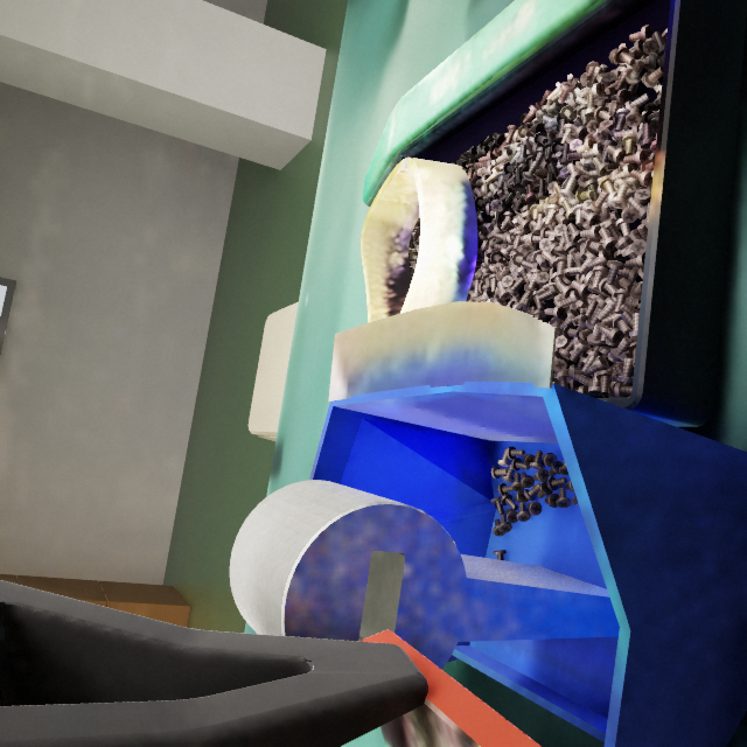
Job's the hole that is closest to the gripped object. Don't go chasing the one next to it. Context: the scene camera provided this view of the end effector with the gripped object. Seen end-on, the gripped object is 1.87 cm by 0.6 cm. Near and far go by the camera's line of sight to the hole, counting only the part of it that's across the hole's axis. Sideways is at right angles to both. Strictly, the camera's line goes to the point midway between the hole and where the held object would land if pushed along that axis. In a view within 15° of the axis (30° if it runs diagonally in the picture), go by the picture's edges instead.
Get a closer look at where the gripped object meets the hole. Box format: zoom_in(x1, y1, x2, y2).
zoom_in(270, 437, 580, 747)
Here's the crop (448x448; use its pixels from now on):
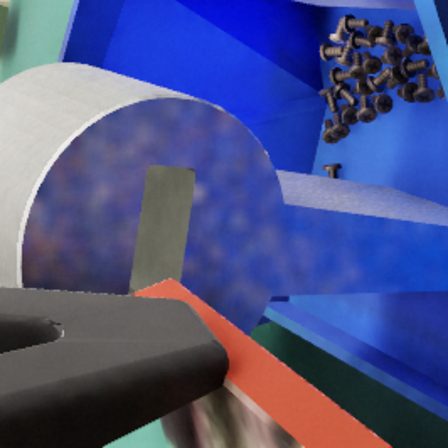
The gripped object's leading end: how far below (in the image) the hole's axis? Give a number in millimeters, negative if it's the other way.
10
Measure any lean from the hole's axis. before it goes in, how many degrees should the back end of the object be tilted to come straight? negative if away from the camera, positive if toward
-3.7°
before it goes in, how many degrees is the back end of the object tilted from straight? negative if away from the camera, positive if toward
+3.7°
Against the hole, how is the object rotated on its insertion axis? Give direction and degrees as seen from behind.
Anticlockwise 24.1°
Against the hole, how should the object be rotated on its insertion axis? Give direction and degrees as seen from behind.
Clockwise 24.1°
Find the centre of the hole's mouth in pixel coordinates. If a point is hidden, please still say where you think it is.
x=161, y=244
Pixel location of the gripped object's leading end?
x=168, y=358
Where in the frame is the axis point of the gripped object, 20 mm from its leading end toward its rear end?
x=241, y=429
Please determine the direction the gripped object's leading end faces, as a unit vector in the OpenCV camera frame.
[-0.35, 0.04, 0.94]
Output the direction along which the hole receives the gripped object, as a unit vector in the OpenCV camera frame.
[-0.42, 0.02, 0.91]
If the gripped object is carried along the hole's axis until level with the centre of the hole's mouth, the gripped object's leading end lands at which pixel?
x=139, y=334
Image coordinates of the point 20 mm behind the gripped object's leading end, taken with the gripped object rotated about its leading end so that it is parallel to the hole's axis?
x=254, y=429
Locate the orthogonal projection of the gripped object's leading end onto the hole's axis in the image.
x=190, y=263
